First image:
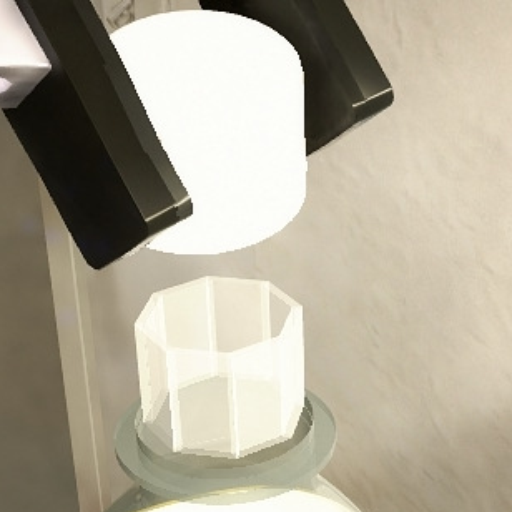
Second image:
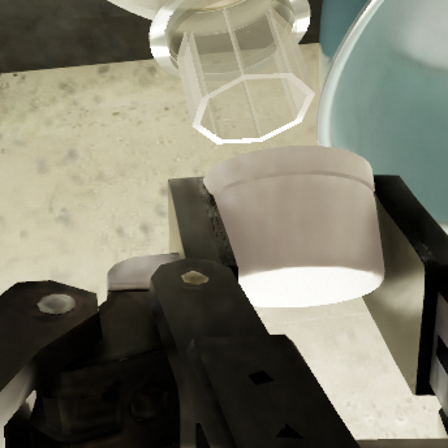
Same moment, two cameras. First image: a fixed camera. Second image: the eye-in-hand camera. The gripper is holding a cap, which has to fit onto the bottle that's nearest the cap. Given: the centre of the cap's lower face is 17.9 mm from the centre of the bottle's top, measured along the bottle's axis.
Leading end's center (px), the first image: (200, 187)
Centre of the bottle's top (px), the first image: (218, 314)
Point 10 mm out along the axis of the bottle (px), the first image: (215, 251)
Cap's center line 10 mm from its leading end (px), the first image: (196, 127)
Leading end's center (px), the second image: (285, 177)
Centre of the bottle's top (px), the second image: (252, 110)
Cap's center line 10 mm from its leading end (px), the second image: (291, 232)
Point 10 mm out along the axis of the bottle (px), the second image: (265, 153)
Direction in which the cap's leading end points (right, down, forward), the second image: [-0.01, -0.89, 0.45]
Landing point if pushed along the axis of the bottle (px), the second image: (261, 96)
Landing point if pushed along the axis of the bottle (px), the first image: (206, 300)

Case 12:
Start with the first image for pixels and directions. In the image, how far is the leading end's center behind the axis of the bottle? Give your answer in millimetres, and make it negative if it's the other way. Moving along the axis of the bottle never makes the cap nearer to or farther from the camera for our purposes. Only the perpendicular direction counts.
4

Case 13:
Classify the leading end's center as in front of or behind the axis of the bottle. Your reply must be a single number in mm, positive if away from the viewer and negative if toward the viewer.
4

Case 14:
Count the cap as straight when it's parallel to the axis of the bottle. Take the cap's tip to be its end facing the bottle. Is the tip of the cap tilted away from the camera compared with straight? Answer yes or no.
yes

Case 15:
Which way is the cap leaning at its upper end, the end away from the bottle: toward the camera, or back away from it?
Toward the camera
